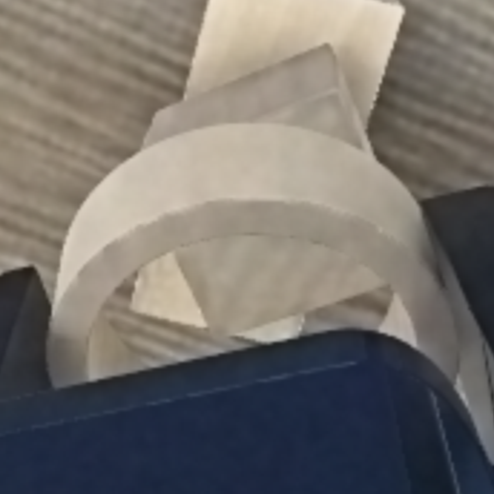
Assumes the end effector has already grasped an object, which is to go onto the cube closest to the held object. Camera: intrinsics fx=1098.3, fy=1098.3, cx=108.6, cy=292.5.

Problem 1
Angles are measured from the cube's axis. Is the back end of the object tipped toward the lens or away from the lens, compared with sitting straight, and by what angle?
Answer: Away from the lens, 13°
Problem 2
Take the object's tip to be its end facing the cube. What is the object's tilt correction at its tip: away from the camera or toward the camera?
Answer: The tip needs 13° away from the camera.
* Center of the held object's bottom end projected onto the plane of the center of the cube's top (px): (249, 211)
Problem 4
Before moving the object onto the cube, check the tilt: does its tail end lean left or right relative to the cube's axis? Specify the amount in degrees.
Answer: 3 degrees right
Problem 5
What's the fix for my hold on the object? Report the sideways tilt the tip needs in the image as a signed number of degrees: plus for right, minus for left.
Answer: 3°
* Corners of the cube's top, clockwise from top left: (130, 166), (343, 82), (415, 279), (210, 348)
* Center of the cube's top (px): (273, 223)
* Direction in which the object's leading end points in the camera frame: [0.06, -0.59, 0.80]
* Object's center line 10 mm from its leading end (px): (248, 339)
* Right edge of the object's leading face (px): (434, 282)
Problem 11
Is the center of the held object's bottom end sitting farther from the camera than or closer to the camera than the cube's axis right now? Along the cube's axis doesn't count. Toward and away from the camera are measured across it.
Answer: Closer
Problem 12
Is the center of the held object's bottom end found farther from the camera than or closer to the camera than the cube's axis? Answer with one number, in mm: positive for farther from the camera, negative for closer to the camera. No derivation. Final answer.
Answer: -1.6
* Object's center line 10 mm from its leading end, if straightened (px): (243, 320)
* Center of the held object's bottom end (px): (245, 284)
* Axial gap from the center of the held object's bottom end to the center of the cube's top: 25.7 mm
